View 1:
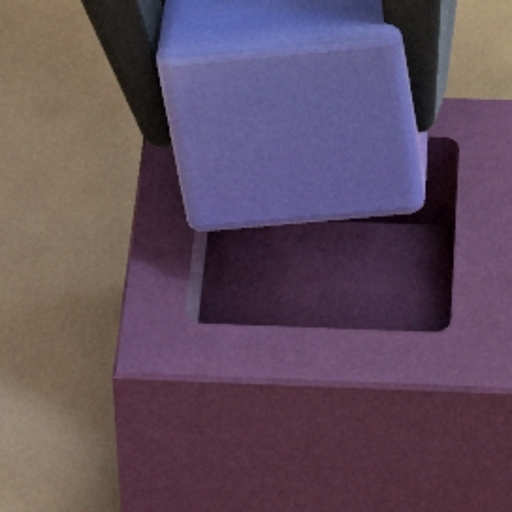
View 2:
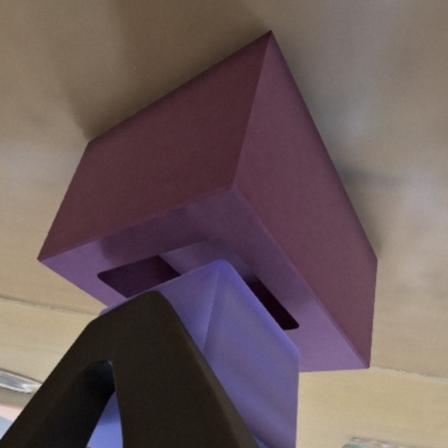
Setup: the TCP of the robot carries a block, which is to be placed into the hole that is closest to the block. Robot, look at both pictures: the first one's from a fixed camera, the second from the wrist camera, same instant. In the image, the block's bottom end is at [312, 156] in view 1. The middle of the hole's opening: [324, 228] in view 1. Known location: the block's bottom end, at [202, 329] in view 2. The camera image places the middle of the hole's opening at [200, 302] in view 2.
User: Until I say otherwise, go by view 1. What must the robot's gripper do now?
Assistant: Tilt the block's rear end 7° right and 10° to the near side, pivoting on its leading end. Move the block 1.4 mm right and 4.3 mm to the near side. Then slide it straight in.
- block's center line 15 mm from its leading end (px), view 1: [295, 53]
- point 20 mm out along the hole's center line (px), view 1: [324, 110]
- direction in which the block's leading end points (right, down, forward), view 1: [0.19, 0.78, 0.59]
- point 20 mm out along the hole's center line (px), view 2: [178, 388]
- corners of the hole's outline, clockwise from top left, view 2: [92, 274], [220, 235], [302, 328], [188, 342]
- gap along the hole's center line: 8.1 mm
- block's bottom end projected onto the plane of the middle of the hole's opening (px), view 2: [211, 294]
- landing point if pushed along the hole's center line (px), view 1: [312, 203]
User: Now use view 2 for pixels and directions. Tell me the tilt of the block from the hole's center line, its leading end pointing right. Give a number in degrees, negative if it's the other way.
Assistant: -1
